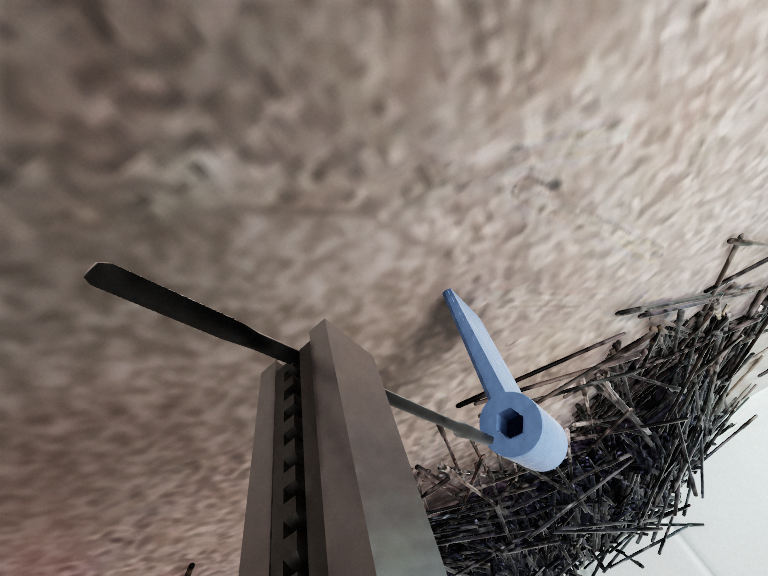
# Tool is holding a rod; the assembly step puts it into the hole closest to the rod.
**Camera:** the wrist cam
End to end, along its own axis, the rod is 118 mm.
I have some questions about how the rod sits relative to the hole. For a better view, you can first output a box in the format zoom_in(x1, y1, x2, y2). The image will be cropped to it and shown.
zoom_in(400, 390, 530, 520)
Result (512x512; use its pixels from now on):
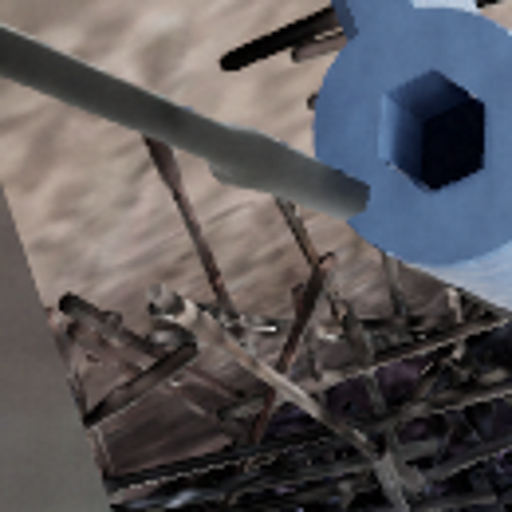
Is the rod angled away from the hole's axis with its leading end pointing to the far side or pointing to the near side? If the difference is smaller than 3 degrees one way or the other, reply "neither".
neither
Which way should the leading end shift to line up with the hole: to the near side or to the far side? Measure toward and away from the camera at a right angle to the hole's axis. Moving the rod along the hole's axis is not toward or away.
Near side
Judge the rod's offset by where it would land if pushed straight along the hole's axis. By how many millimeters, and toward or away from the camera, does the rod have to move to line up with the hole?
2.2 mm toward the camera.
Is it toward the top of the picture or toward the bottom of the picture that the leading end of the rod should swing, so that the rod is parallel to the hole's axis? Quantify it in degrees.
Down, 1.2 degrees
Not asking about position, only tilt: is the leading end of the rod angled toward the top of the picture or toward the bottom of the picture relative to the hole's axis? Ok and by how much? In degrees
Up, 1.2 degrees
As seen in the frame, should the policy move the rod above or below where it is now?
Above
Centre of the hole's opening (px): (431, 130)
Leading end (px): (354, 200)
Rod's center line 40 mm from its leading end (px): (118, 98)
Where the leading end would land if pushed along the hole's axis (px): (364, 206)
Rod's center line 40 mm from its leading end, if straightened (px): (120, 83)
